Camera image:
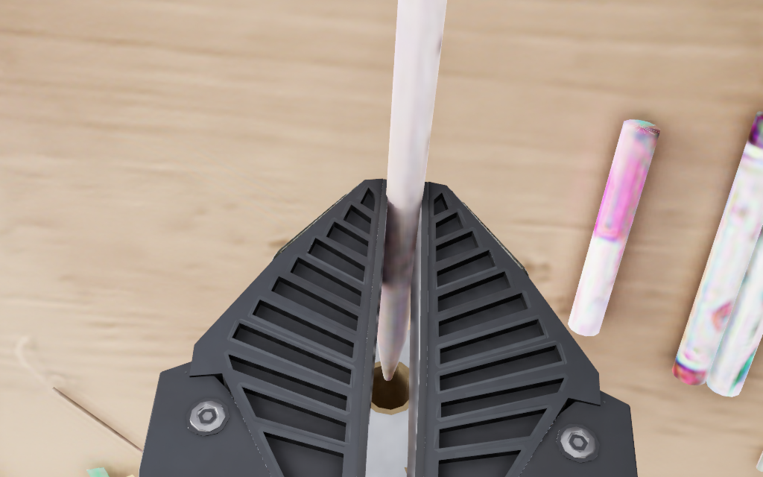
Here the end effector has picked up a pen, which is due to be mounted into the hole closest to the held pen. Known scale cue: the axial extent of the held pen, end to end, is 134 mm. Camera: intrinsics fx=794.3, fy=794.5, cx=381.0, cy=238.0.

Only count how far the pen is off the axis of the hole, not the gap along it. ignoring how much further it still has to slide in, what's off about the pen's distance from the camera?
it's too far
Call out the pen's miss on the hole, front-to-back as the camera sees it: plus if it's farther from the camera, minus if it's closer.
+2.4 mm
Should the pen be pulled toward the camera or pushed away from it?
pulled
